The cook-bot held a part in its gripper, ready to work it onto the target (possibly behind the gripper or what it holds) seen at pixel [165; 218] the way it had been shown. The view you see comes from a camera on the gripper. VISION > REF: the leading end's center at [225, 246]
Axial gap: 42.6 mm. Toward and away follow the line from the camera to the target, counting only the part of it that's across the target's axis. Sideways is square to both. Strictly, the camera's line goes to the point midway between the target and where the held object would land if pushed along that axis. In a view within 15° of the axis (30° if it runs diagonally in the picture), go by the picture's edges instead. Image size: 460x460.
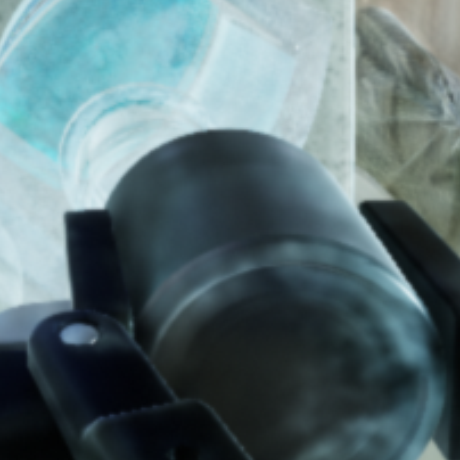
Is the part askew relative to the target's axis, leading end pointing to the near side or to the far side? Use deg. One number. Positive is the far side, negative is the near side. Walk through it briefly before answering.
If it were straight, the part would be seen about 22° from end-on
It's seen about 27° from end-on
Its tail end leans 27 - 22 = 5° to the far side, so its leading end points to the near side
Final answer: -5
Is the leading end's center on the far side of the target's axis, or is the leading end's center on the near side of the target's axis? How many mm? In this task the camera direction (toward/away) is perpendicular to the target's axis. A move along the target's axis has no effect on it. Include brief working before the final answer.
Leading end at [225, 246], target at [165, 218]
Gap along the axis ≈ 42.6 mm
Pushed straight on, it lands at [187, 176]
Its miss has a component of 28.9 px to the near side
Scale that way ≈ 4.71 px/mm
Offset = 28.9 / 4.71 = 6.1 mm
Final answer: Near side, 6.1 mm
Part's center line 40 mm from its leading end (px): [284, 381]
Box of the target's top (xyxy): [83, 137, 248, 298]
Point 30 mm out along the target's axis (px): [186, 270]
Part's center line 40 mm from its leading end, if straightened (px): [282, 353]
